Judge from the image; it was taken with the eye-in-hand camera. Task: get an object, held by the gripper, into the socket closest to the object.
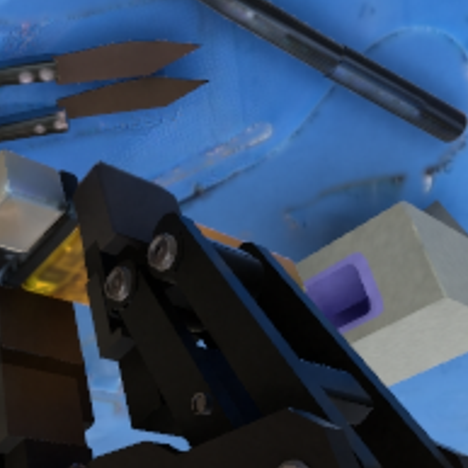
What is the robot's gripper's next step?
Roll the object 6° clockwise, as seen from its rear end. Move the object 2.9 mm up in the image and 9.2 mm away from the camera. Then slide it straight in.

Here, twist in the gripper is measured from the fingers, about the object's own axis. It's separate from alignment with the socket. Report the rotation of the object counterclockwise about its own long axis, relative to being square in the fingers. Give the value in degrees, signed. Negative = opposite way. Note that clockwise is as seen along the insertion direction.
-2
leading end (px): (267, 302)
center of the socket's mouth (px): (320, 308)
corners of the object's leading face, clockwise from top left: (227, 310), (294, 258), (311, 294), (240, 345)
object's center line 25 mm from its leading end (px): (196, 280)
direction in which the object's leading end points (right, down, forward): [0.74, 0.25, 0.63]
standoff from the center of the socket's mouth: 35.3 mm
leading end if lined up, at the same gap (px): (242, 282)
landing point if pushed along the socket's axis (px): (345, 326)
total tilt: 2°
